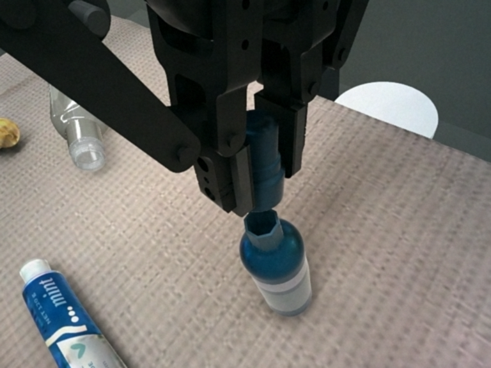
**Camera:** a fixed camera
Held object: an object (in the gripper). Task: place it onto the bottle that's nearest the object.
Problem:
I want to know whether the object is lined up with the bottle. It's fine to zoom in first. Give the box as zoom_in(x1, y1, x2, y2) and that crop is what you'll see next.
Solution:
zoom_in(140, 130, 320, 310)
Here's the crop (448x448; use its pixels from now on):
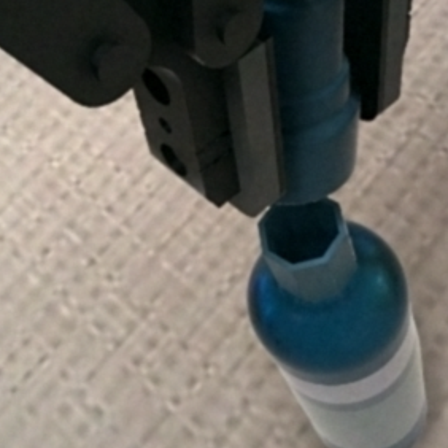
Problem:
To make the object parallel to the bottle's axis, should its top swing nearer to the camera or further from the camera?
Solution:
nearer
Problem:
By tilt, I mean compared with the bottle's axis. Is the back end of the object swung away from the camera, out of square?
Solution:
Yes
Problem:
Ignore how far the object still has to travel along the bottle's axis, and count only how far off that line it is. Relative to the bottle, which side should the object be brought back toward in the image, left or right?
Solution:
Left
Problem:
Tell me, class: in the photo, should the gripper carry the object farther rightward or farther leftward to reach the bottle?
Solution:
It should carry it farther leftward.
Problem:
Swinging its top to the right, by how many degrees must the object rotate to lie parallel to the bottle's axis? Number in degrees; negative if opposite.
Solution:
-10
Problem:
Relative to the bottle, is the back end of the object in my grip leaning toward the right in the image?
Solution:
Yes
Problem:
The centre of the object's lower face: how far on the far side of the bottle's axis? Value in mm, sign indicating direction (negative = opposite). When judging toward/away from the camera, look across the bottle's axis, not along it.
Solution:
+5.1
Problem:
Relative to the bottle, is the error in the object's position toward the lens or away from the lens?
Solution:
Away from the lens
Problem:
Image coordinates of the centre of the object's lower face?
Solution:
[292, 158]
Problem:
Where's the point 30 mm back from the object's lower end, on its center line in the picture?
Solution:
[283, 37]
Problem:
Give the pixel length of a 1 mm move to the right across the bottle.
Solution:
4.8
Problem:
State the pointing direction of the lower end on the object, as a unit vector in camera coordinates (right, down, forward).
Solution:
[0.07, 0.69, 0.72]
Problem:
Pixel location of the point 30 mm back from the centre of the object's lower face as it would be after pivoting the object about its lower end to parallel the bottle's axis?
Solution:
[257, 61]
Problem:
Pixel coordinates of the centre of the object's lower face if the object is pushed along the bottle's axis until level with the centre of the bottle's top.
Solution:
[307, 203]
